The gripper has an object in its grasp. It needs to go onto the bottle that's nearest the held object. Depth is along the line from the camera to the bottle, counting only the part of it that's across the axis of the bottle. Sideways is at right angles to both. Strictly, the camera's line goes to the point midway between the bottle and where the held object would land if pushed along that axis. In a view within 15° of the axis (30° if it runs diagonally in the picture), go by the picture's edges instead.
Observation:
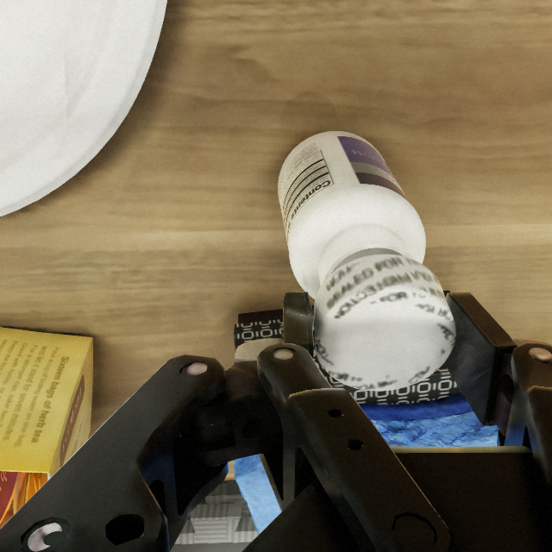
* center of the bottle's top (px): (371, 287)
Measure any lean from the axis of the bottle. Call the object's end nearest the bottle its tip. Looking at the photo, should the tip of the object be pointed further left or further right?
It should be pointed further left.
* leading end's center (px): (377, 303)
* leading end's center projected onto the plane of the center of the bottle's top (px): (372, 288)
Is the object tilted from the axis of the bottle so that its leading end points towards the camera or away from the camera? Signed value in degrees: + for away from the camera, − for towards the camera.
-4
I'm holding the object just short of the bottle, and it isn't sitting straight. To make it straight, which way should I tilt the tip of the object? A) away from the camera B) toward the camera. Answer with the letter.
A
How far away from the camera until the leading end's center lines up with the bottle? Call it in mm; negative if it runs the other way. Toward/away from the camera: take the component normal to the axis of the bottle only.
-0.3
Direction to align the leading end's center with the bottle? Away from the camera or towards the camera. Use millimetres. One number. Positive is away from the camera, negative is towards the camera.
-0.3
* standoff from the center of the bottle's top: 8.0 mm
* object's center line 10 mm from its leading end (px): (383, 327)
